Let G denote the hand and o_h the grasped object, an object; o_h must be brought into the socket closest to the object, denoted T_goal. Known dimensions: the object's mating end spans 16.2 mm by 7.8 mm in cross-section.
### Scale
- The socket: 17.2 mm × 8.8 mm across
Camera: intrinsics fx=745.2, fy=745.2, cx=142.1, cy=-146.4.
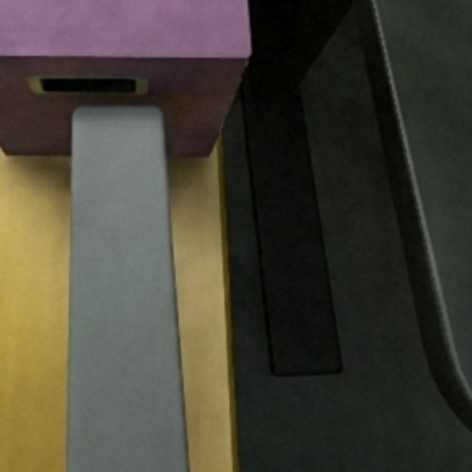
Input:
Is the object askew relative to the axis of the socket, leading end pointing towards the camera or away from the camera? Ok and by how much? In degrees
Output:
away, 16°
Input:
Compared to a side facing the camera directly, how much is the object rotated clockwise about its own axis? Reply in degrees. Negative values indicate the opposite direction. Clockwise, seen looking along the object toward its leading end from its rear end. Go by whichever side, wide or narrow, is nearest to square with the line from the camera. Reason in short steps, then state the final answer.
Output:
Across its leading end, its midline runs from (74, 115) to (159, 109)
Square to the camera, that would run from (74, 114) to (159, 111)
So it's rolled about 3° counterclockwise
=> -3
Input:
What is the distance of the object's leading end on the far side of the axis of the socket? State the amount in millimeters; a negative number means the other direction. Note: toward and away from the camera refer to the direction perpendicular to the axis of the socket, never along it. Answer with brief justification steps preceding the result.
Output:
Leading end at (117, 112), socket at (88, 85)
Gap along the axis ≈ 3.3 mm
Pushed straight in, it lands at (117, 94)
Its miss has a component of 7.9 px away from the camera
Scale that way ≈ 1.54 px/mm
Offset = 7.9 / 1.54 = 5.1 mm
=> 5.1
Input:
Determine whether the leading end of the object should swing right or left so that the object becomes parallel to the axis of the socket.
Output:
right
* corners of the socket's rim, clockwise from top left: (37, 77), (136, 78), (136, 92), (43, 92)
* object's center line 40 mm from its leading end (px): (122, 369)
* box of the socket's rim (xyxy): [37, 77, 136, 92]
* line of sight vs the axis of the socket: 74°
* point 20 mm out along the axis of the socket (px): (82, 207)
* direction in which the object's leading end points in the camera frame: [-0.05, -0.65, 0.76]
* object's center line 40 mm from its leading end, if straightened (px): (110, 380)
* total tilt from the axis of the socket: 16°
